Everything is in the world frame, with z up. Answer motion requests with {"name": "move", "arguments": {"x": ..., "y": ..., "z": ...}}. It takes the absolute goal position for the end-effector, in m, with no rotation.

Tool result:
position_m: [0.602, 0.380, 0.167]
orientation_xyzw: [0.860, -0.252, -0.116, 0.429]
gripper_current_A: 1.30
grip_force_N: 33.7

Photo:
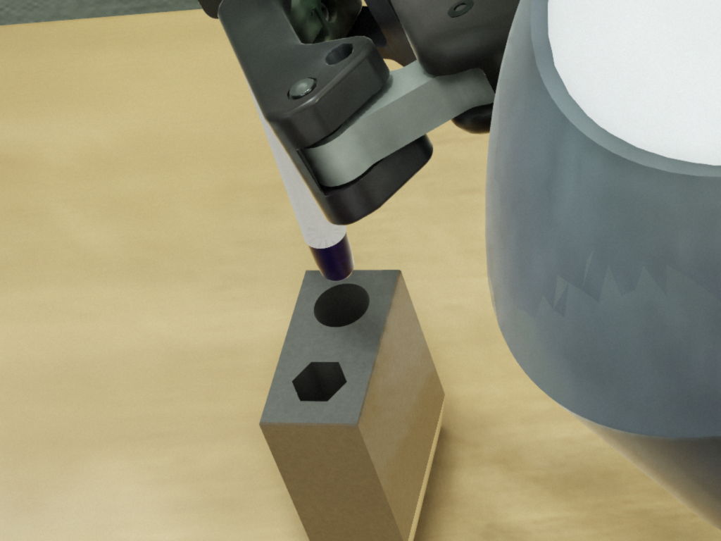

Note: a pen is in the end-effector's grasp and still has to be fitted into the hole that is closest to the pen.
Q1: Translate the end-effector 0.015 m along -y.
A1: {"name": "move", "arguments": {"x": 0.602, "y": 0.365, "z": 0.167}}
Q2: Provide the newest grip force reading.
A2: 33.7 N
